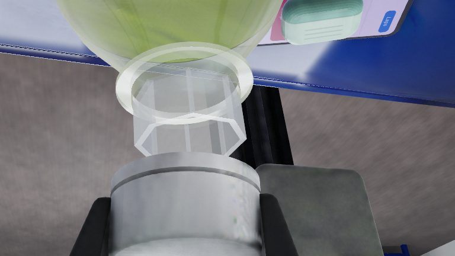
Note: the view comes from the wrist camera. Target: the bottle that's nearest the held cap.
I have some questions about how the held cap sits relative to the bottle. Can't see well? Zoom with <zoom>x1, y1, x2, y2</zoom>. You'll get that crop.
<zoom>80, 16, 320, 256</zoom>
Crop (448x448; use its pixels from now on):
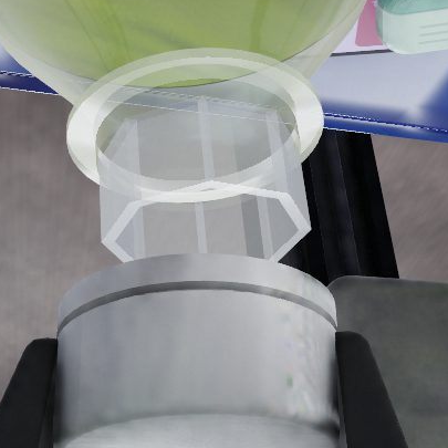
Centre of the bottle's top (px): [206, 235]
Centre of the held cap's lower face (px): [198, 315]
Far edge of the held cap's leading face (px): [203, 364]
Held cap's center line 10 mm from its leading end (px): [199, 401]
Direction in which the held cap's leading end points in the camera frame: [-0.04, -0.87, 0.49]
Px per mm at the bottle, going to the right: 8.5
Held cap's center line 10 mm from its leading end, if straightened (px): [205, 401]
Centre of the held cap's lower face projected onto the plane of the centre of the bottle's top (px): [191, 236]
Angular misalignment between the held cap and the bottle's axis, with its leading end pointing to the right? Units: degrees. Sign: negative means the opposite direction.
4.2
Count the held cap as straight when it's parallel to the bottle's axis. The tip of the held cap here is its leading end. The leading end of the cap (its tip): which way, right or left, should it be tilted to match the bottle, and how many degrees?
Left, 4.2°
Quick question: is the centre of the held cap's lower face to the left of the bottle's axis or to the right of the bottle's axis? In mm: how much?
1.8 mm left
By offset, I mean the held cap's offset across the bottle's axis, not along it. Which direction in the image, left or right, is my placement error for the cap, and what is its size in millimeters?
Left, 1.8 mm
